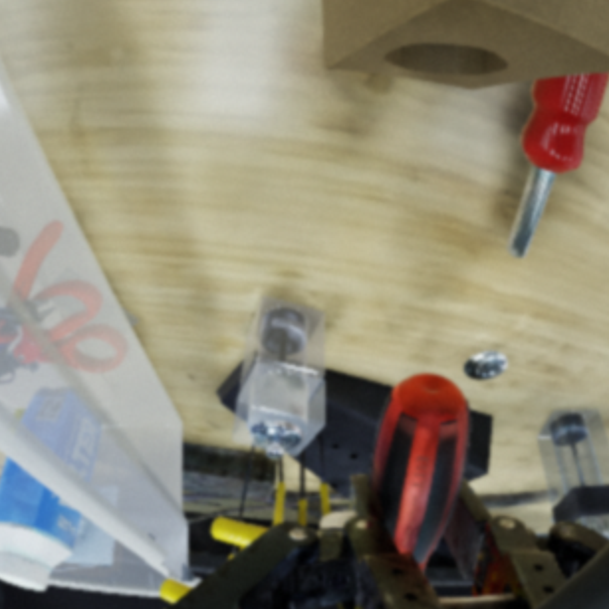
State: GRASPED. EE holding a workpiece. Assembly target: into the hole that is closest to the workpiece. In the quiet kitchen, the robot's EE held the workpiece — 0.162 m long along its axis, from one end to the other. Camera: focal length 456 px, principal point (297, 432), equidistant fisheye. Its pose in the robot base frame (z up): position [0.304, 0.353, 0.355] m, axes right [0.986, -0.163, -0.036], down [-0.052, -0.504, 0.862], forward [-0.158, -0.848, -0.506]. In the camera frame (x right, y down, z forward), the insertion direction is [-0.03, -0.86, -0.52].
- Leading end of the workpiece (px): (431, 384)
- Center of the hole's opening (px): (446, 60)
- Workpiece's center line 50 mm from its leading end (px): (410, 503)
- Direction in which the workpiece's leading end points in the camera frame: [-0.04, -0.77, -0.63]
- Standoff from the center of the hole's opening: 0.090 m
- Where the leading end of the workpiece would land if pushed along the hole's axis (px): (446, 55)
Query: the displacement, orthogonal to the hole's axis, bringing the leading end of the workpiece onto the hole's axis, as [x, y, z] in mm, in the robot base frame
[0.9, -2.4, -4.3]
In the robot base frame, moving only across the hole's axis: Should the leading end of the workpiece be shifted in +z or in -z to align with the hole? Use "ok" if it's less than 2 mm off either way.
-z
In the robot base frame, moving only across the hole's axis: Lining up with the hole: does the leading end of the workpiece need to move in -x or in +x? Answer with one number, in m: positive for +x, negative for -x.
0.001
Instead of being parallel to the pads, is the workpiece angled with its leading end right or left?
Left
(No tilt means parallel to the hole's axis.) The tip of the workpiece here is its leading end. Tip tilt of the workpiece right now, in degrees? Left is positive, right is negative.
-2°
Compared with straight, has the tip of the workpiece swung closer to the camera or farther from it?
closer
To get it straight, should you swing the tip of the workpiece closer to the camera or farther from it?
farther
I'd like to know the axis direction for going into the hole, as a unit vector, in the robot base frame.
[0.10, 0.87, -0.47]
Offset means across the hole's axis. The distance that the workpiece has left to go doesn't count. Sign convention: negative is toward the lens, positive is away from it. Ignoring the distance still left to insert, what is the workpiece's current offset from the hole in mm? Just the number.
-5
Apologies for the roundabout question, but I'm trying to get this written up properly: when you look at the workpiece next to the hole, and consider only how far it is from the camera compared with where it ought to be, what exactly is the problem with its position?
It's too close to the camera
